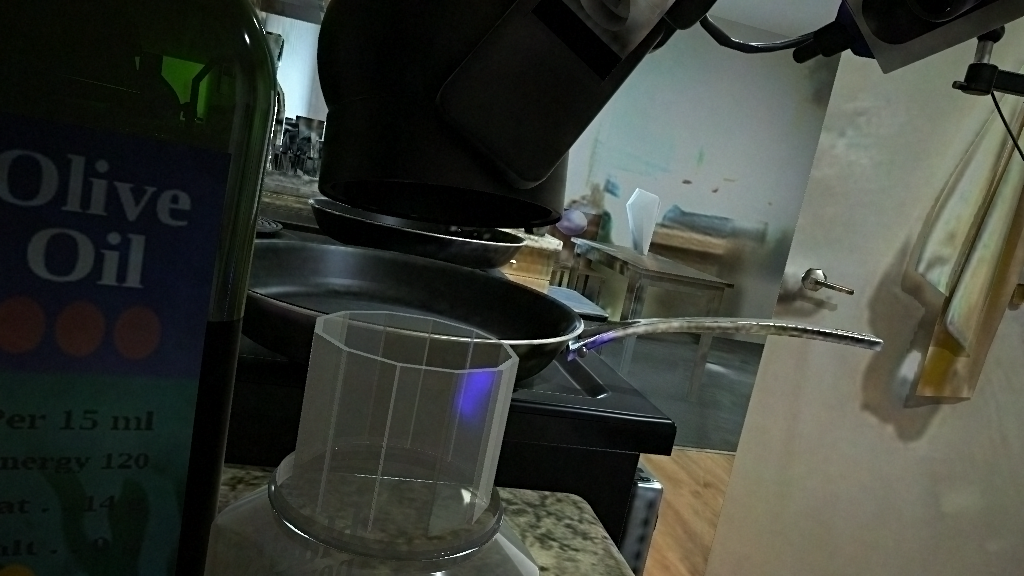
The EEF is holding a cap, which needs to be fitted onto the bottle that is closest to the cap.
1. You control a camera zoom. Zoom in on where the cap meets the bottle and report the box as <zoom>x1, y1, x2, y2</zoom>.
<zoom>180, 0, 730, 550</zoom>
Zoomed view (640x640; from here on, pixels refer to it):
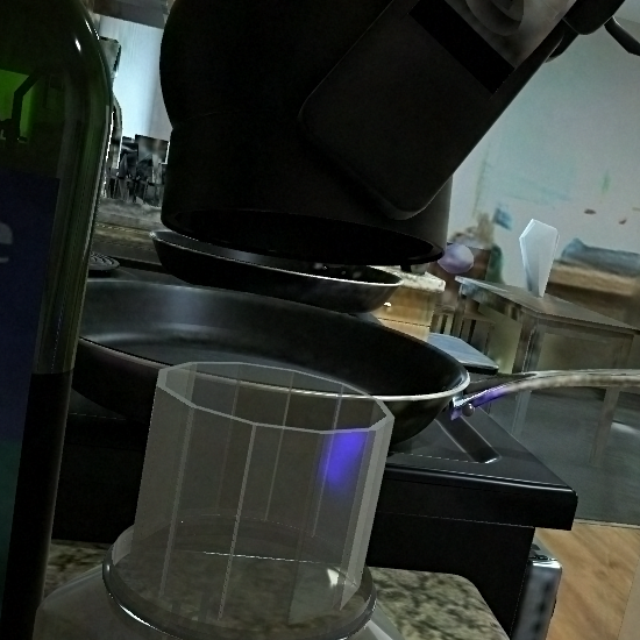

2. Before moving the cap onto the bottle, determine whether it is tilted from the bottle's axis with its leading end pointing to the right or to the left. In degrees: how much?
4° right

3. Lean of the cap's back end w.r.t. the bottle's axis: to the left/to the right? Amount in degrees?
4° left

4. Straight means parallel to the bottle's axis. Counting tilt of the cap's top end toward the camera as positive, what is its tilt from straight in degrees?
-13°

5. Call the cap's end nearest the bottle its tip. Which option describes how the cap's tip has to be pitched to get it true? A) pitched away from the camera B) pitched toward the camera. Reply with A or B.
A
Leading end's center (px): (305, 242)
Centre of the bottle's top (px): (276, 393)
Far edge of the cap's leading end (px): (303, 261)
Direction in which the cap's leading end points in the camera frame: [-0.10, 0.99, -0.06]

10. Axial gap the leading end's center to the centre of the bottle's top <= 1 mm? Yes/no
No
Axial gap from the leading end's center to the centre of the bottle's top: 26.6 mm
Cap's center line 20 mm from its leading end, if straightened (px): (327, 121)
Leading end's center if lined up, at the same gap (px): (304, 242)
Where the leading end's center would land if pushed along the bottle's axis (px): (277, 394)
